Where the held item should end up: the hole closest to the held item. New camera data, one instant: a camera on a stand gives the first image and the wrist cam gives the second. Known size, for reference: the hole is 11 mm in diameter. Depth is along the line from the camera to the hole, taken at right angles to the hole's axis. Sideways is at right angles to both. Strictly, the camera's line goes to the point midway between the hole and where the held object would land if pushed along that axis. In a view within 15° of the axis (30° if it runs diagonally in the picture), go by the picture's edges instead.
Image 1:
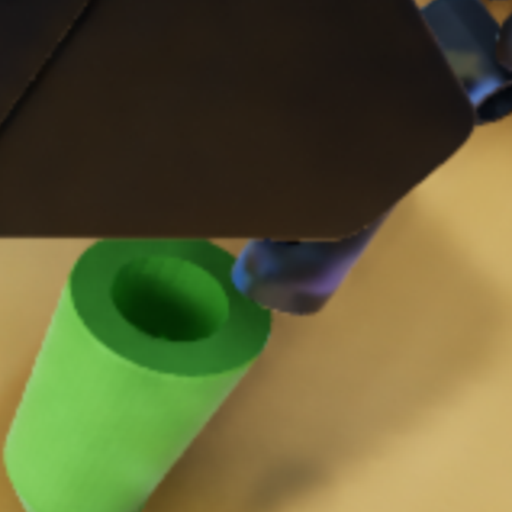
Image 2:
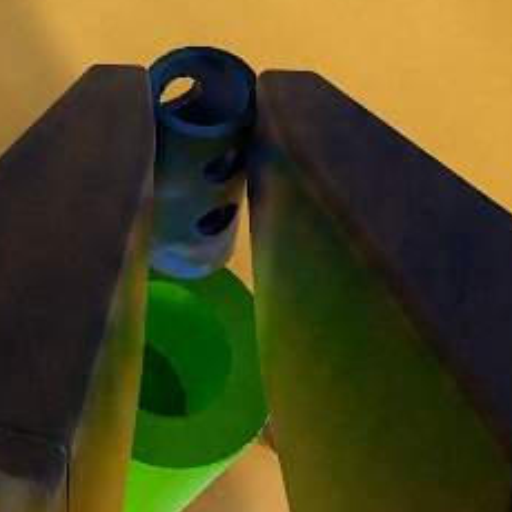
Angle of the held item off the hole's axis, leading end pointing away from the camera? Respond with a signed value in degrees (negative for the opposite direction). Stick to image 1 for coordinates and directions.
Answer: -16
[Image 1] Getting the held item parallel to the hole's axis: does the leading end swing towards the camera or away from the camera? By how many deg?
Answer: 16° away
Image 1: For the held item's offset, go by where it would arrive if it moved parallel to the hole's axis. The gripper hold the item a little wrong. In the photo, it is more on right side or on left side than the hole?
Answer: Right side
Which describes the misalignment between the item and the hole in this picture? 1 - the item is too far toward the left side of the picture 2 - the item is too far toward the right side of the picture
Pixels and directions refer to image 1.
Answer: 2
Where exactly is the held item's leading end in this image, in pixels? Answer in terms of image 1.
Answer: (275, 290)
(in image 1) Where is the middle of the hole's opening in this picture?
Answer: (169, 297)
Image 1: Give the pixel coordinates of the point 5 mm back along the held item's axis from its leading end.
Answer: (304, 244)
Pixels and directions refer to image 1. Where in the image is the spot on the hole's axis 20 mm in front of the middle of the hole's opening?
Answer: (267, 122)
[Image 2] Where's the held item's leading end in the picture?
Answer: (184, 235)
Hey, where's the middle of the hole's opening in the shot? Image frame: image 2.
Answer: (163, 347)
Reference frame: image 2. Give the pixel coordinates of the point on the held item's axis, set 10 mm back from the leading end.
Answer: (194, 158)
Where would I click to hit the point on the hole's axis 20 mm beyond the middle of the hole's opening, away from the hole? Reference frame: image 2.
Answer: (257, 232)
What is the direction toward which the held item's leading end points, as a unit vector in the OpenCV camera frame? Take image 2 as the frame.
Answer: [-0.01, 0.70, 0.72]
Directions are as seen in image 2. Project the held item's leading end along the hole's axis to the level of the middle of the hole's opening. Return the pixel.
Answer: (174, 249)
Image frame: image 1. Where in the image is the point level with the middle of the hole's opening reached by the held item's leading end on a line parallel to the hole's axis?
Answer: (262, 307)
